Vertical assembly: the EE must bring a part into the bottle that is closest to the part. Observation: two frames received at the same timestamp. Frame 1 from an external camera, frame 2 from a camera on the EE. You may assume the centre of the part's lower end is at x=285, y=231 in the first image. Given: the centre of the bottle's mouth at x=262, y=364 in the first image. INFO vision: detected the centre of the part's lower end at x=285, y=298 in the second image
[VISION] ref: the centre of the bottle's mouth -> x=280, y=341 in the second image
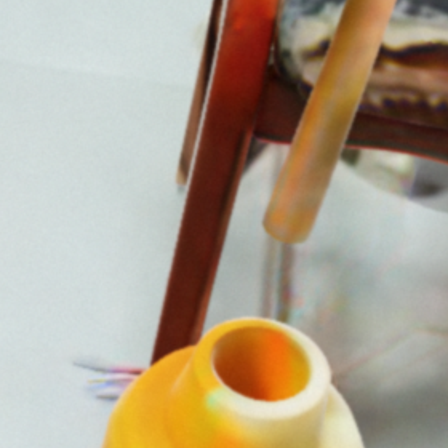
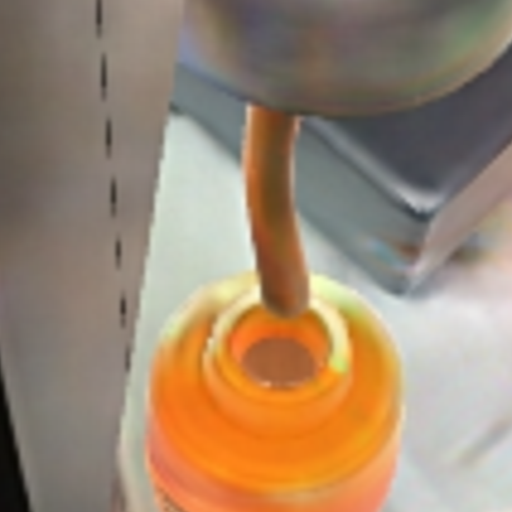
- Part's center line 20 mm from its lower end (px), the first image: x=323, y=116
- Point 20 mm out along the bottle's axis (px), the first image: x=291, y=267
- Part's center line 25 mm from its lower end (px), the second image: x=292, y=225
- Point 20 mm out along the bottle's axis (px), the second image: x=284, y=298
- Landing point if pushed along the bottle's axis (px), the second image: x=280, y=355
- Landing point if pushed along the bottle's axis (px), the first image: x=247, y=358

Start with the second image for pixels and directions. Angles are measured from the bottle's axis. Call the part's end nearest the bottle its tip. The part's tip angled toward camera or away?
toward

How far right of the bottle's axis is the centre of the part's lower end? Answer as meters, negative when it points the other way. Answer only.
+0.0002

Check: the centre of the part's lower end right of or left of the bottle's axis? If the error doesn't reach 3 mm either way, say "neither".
neither

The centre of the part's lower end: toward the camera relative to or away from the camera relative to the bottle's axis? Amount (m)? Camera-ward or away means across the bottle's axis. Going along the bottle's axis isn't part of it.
Toward, 0.0022 m

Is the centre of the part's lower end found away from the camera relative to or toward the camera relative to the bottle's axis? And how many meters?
Toward, 0.0022 m

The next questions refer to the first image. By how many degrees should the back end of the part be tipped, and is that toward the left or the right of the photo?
2°, toward the left.

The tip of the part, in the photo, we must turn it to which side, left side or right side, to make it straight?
right
